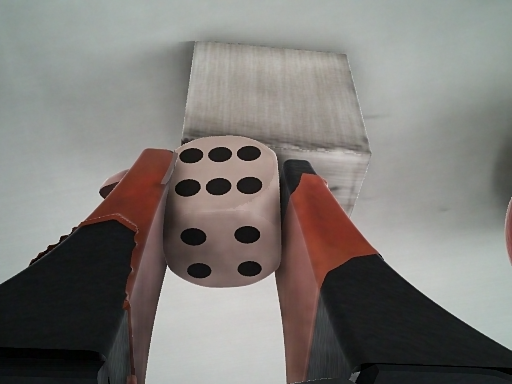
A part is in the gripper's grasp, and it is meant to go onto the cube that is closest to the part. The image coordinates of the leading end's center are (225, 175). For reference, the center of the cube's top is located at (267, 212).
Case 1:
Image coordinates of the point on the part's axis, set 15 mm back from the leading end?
(223, 217)
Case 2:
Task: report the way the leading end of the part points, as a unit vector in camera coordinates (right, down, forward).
[-0.02, -0.68, 0.73]
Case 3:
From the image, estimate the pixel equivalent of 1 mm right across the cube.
3.6
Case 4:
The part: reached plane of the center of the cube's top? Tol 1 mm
Yes
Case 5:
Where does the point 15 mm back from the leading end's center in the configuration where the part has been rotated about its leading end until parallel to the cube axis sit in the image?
(223, 218)
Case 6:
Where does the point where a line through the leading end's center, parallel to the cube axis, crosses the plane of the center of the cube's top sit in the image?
(225, 173)
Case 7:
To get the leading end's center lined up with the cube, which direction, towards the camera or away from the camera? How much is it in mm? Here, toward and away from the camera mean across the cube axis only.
Away, 15.1 mm
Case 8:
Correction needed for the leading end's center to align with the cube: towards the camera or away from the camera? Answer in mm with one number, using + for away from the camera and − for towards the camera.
15.1
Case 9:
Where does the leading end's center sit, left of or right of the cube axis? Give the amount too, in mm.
Left, 11.3 mm
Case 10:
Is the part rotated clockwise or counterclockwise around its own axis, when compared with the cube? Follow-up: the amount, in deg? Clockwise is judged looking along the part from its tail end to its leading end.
Counterclockwise, 8 degrees
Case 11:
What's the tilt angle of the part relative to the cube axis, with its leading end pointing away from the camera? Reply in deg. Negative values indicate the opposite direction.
2
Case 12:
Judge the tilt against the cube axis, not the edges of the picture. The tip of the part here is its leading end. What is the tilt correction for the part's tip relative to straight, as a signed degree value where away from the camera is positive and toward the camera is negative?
-2°
